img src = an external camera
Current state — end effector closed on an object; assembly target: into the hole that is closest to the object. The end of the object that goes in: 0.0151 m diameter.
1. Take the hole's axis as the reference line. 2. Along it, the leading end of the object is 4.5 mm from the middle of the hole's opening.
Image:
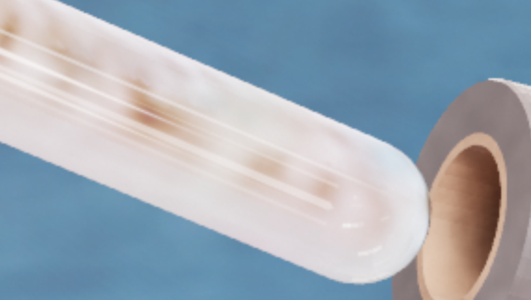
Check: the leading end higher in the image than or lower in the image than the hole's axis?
lower

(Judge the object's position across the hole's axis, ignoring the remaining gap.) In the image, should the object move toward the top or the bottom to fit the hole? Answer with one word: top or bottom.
top

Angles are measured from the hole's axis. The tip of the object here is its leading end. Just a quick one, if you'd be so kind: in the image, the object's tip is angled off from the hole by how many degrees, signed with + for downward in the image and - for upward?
+8°

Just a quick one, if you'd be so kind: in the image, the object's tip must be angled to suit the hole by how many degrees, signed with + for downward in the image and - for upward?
-8°

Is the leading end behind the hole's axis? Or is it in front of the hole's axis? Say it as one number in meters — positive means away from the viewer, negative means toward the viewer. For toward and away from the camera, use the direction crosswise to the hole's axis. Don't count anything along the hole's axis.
-0.0003

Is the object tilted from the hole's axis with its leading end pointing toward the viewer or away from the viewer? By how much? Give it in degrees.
0°

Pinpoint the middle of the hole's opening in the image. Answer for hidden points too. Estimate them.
(461, 224)

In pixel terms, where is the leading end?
(419, 236)

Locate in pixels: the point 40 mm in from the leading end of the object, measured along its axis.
(87, 95)

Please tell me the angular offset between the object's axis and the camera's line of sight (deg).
65°

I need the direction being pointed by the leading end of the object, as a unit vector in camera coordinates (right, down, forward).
[0.85, 0.38, 0.35]

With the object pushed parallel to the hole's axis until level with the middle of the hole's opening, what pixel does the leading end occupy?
(457, 245)

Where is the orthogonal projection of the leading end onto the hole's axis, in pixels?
(423, 215)
